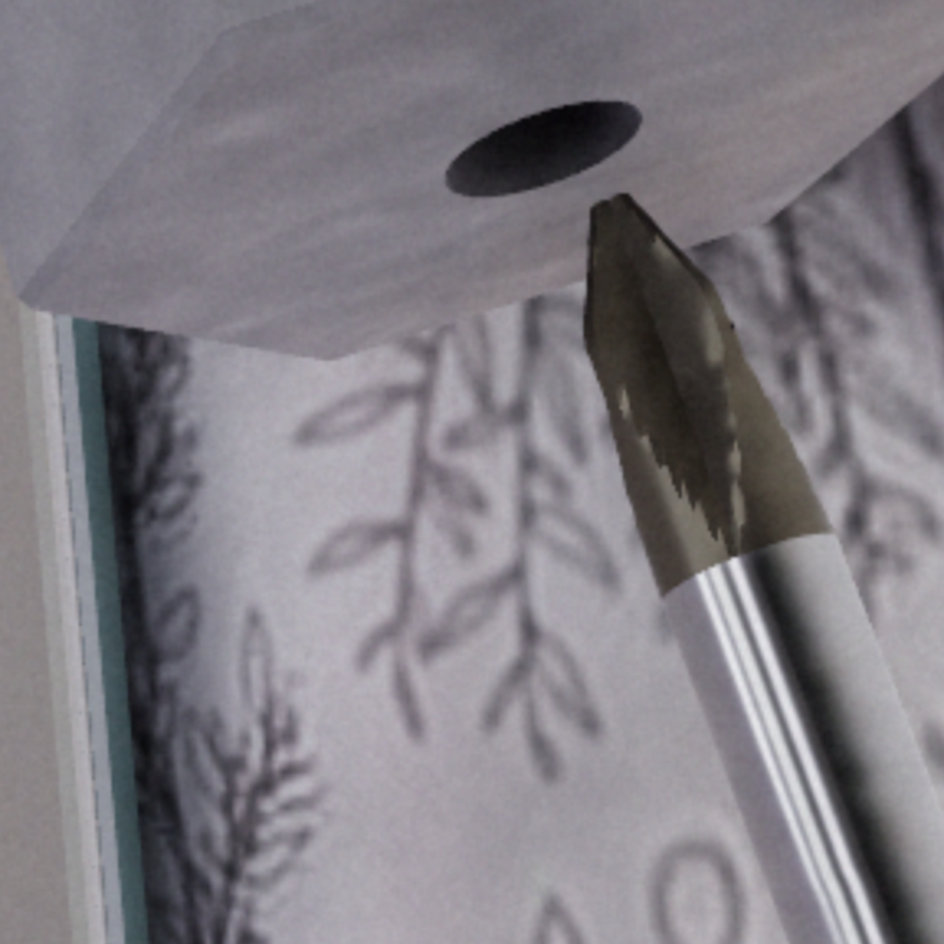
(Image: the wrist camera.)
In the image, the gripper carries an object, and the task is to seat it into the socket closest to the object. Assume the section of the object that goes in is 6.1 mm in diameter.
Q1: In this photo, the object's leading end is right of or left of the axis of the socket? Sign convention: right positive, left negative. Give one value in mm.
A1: 1.5
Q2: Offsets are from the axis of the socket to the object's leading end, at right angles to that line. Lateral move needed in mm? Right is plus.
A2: -1.5 mm
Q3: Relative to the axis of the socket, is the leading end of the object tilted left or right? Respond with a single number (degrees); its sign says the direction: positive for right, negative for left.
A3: -1
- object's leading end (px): (610, 203)
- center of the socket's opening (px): (543, 149)
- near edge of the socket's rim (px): (530, 115)
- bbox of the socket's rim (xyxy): [444, 100, 642, 197]
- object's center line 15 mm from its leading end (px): (767, 618)
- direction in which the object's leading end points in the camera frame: [-0.35, -0.91, 0.22]
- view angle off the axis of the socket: 70°
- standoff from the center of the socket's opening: 2.8 mm
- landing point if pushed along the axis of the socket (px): (583, 127)
